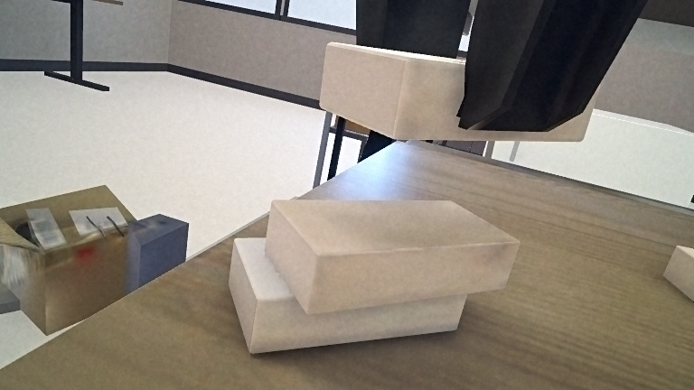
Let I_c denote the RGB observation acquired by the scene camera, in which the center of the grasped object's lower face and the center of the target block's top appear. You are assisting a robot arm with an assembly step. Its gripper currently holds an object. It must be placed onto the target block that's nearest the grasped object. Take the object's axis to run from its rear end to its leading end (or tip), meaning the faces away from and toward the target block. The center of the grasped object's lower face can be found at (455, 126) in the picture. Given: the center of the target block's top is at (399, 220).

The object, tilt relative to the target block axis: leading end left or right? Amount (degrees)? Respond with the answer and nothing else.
2.6 degrees right
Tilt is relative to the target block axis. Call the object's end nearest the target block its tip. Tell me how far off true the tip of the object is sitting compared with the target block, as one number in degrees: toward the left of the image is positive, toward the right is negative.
-2.6°
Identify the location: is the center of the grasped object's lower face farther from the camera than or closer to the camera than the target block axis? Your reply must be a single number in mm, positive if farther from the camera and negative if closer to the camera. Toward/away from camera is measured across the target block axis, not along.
3.6
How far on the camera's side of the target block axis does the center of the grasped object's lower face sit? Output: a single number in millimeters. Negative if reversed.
-3.6
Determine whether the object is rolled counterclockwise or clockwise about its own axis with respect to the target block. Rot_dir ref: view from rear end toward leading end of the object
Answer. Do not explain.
counterclockwise
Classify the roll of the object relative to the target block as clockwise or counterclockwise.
counterclockwise
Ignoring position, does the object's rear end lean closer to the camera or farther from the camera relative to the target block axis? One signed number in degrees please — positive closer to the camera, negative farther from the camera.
1.3
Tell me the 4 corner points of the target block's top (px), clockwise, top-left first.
(269, 198), (450, 199), (523, 241), (318, 254)
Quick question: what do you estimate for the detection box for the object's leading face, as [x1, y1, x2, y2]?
[317, 107, 584, 143]
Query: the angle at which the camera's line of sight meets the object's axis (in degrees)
81.4
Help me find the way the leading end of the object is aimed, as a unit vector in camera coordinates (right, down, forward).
[-0.14, 0.93, 0.33]
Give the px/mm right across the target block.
3.9
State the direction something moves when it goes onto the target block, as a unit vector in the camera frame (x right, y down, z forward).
[-0.19, 0.93, 0.31]
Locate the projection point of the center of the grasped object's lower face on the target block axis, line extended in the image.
(424, 121)
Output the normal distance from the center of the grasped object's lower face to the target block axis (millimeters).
8.3
